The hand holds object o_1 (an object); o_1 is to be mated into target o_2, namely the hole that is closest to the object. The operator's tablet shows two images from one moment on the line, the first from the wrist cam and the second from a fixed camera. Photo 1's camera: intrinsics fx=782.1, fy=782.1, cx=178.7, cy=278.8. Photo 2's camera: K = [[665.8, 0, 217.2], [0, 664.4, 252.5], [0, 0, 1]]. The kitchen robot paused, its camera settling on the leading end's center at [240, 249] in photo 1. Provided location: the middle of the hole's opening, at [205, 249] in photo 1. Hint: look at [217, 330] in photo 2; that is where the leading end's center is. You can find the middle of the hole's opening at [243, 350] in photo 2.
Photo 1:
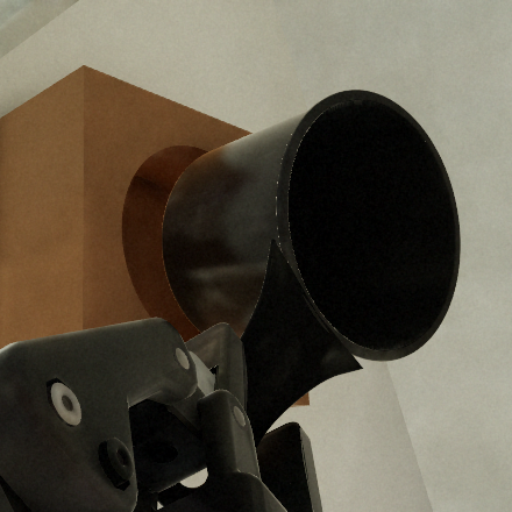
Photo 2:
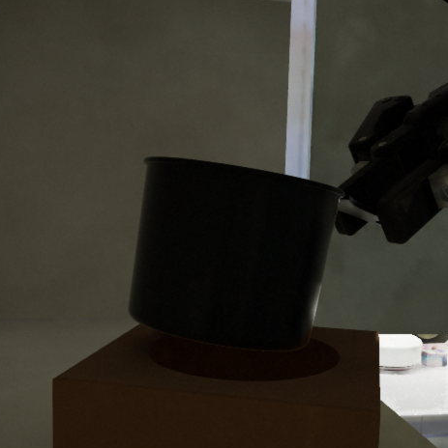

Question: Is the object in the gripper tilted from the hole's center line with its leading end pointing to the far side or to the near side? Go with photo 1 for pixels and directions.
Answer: far side

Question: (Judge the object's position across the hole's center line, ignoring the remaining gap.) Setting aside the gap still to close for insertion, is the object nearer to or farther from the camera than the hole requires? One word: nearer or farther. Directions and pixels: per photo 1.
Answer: farther

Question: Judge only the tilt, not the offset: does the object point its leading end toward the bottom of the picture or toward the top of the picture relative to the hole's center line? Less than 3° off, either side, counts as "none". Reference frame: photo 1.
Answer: up

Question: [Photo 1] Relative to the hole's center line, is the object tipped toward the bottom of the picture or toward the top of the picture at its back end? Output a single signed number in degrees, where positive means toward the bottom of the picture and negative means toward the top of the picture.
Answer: +4
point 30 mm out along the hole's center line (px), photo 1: [272, 228]
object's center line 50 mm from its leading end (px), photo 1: [351, 229]
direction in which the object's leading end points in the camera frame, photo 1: [-0.59, 0.09, 0.80]
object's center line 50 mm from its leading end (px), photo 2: [239, 203]
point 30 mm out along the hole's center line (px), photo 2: [245, 274]
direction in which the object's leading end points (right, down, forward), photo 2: [-0.17, 0.98, 0.04]
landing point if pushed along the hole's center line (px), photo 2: [216, 348]
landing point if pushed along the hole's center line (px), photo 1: [225, 254]

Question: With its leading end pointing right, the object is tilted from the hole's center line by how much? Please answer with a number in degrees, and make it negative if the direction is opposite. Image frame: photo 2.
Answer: -8

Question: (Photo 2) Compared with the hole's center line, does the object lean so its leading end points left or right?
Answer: left

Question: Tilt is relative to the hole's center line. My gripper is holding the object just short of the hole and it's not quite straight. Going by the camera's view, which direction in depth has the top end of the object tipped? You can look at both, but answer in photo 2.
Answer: Away from the camera

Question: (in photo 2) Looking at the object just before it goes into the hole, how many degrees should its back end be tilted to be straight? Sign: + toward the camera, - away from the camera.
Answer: +5°
